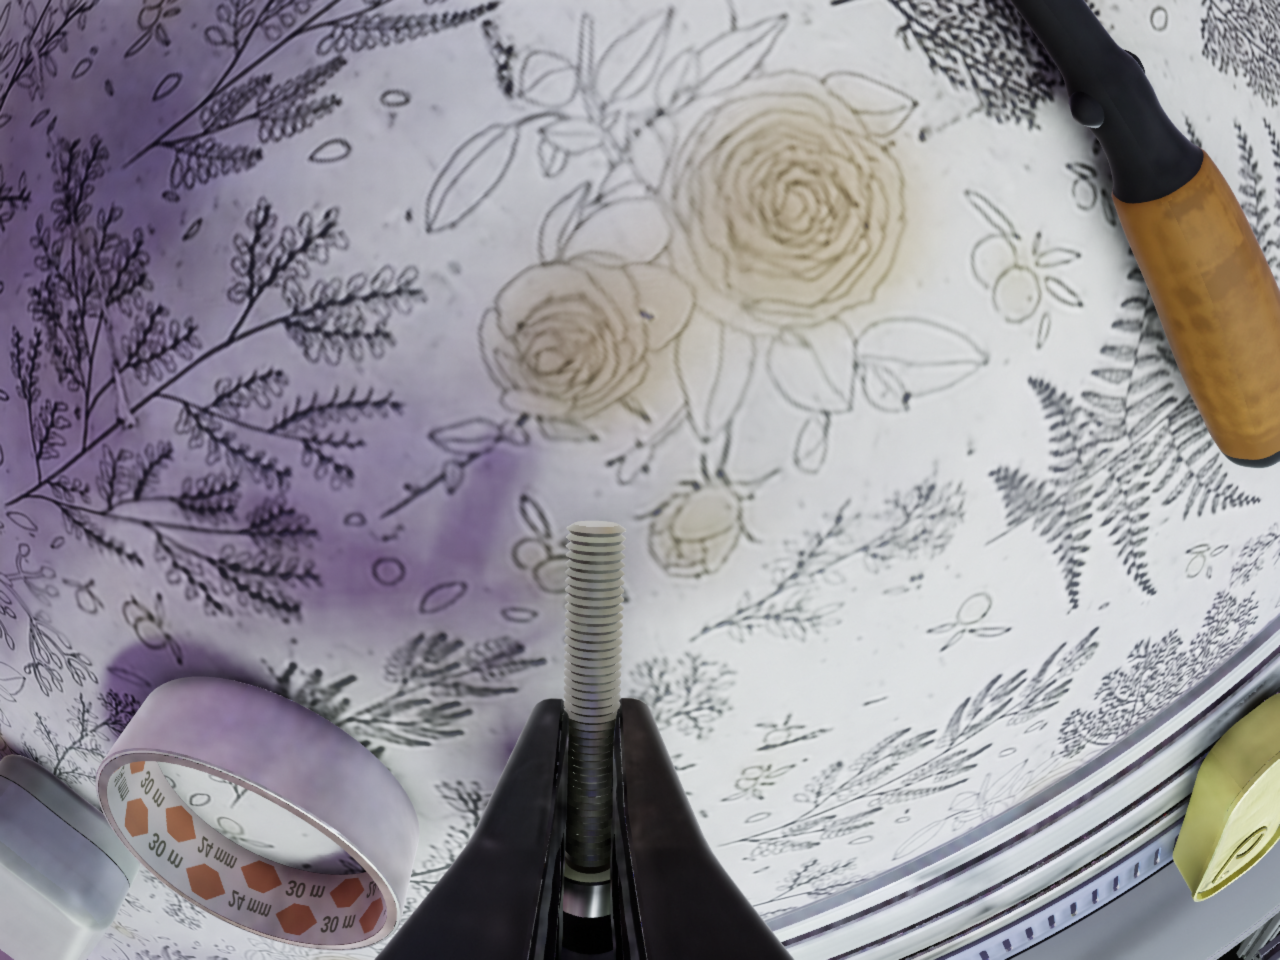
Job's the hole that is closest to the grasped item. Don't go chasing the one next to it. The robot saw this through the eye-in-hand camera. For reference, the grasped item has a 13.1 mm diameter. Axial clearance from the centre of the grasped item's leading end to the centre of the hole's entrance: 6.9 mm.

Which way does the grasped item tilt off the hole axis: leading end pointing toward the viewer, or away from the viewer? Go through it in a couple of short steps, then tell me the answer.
If it were straight, the grasped item would be seen about 30° from end-on
It's seen about 50° from end-on
Its rear end leans 50 - 30 = 20° away from the viewer, so its leading end points toward the viewer
So: Toward
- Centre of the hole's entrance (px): (590, 915)
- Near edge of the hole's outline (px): (590, 954)
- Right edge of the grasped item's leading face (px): (629, 895)
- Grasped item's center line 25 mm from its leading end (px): (591, 771)
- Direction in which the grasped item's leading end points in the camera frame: [-0.04, 1.00, 0.08]
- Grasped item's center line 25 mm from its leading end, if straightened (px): (589, 808)
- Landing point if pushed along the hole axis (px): (589, 914)
